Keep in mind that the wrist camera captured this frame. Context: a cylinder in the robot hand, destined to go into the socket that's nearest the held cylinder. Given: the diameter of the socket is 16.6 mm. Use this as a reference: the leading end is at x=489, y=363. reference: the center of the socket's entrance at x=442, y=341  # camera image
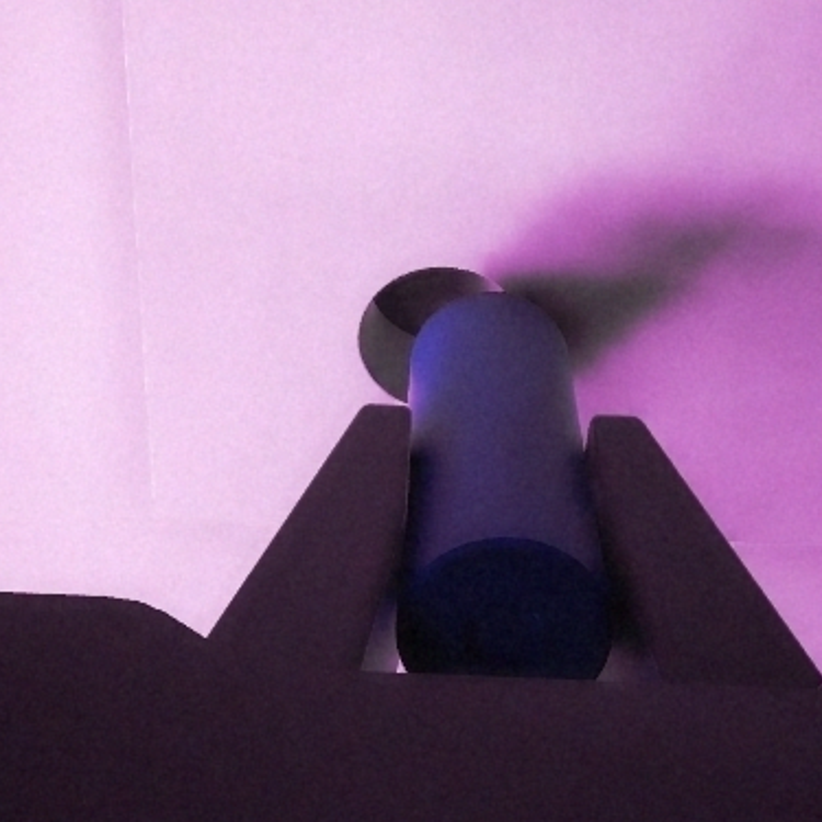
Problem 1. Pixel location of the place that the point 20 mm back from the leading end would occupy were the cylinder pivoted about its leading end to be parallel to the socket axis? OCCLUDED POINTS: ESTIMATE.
x=491, y=484

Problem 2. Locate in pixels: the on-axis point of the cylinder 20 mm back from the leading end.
x=494, y=454

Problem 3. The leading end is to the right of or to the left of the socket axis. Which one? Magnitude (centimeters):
0.5 cm right

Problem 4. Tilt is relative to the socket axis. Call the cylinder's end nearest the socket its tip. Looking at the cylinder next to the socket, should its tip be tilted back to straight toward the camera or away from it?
Its tip should be tilted back toward the camera.

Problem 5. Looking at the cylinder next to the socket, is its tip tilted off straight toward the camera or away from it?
Its tip is tilted off away from the camera.

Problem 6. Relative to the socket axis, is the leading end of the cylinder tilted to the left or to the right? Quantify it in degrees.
1° left

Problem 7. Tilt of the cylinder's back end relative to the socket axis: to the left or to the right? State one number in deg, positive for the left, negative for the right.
-1

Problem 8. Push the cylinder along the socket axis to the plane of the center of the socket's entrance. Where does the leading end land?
x=488, y=339

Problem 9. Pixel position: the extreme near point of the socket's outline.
x=442, y=267

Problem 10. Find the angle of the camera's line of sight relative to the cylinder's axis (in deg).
23

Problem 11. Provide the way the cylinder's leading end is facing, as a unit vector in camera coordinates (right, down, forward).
[0.00, -0.39, 0.92]

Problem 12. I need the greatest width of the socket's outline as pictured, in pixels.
166

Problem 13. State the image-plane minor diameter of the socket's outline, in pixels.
140

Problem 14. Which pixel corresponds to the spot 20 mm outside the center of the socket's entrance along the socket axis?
x=439, y=456

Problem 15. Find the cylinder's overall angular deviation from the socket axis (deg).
9
